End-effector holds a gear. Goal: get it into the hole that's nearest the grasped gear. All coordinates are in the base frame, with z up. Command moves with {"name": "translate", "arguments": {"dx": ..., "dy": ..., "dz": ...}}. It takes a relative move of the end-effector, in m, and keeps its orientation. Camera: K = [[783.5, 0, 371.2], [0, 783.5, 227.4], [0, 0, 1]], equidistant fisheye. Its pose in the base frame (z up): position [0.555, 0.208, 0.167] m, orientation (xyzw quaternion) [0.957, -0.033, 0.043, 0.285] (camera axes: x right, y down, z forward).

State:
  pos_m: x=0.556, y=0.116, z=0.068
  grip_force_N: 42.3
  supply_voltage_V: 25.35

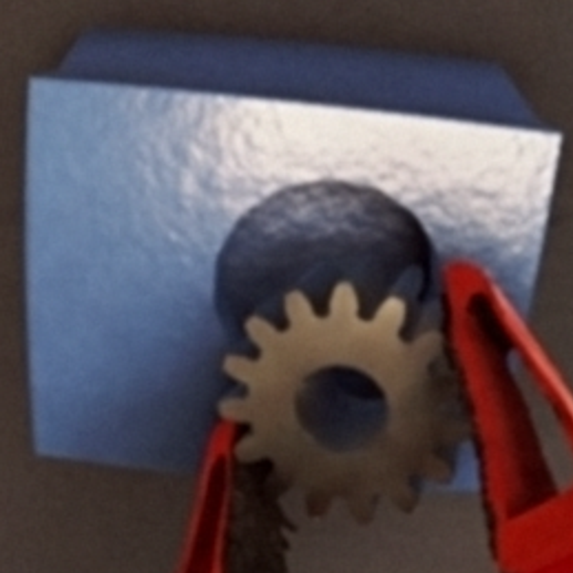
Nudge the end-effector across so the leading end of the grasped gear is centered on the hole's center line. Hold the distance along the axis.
{"name": "translate", "arguments": {"dx": -0.006, "dy": 0.012, "dz": -0.004}}
